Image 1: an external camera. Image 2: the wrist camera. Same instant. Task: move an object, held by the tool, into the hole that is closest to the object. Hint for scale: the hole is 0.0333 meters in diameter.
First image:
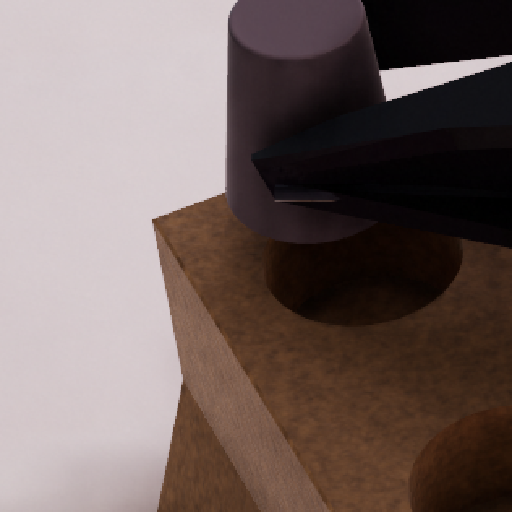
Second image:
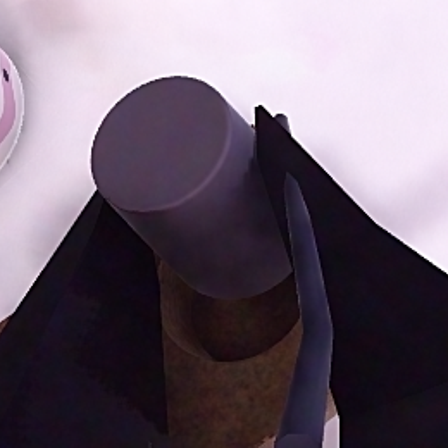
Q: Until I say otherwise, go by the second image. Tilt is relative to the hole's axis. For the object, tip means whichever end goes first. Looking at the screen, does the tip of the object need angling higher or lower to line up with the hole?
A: Lower

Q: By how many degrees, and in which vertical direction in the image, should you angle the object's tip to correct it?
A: 2° down

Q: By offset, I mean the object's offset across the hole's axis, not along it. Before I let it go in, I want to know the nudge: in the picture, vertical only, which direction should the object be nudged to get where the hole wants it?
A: Down

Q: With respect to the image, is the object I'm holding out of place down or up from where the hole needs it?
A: up

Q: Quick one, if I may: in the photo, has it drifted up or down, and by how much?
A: Up, 7.8 mm

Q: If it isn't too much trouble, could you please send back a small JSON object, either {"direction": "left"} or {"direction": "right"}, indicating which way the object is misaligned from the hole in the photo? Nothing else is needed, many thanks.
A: {"direction": "right"}
